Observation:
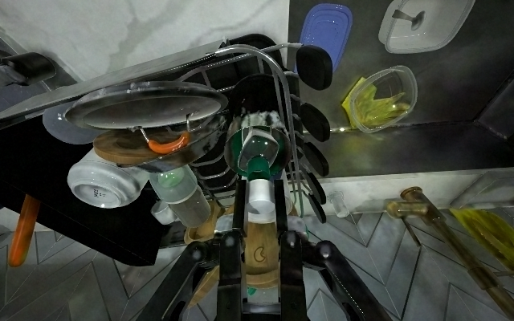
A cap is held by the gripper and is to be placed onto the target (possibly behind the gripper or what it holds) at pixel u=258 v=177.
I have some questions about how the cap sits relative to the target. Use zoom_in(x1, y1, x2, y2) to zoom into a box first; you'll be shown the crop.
zoom_in(210, 140, 310, 240)
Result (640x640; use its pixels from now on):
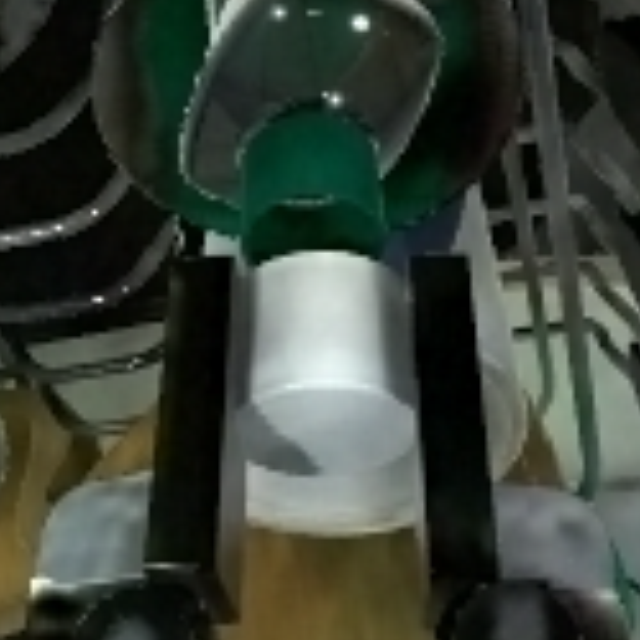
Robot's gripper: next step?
Tilt the cap's tail end 6° to the near side, pivoting on its leading end. Shift the cap 3 mm to the far side. Then slide it straight on.
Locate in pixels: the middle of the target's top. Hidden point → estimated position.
[313, 243]
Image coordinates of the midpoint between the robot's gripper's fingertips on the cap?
[321, 302]
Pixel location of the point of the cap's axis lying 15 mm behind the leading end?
[323, 411]
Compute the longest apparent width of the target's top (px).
147 px
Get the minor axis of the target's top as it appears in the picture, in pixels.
100 px
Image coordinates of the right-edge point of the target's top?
[387, 239]
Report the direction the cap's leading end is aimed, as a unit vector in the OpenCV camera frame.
[-0.01, -0.74, 0.67]
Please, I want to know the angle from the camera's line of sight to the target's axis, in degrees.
47°
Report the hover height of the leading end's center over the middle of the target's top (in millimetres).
13 mm
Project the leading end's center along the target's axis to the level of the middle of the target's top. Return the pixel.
[316, 229]
